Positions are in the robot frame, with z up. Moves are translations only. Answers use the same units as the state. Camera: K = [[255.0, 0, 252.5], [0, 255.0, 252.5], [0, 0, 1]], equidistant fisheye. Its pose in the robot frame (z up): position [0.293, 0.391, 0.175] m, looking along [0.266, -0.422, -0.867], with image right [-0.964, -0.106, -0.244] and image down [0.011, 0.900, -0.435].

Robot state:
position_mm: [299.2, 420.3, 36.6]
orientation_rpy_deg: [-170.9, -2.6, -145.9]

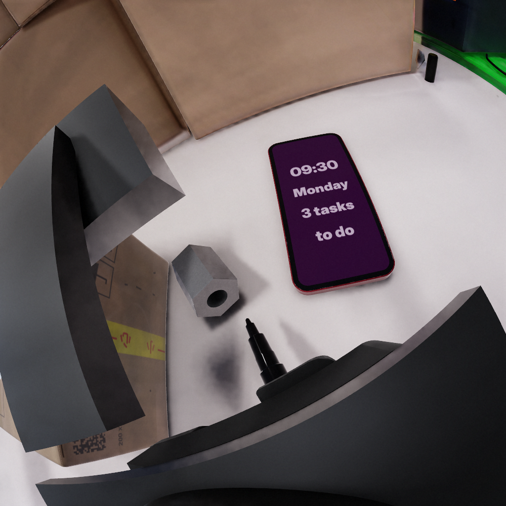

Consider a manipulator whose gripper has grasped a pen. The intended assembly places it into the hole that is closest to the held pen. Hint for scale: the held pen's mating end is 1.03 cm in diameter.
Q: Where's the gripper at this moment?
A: [299.2, 420.3, 36.6]
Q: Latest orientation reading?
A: [-170.9, -2.6, -145.9]
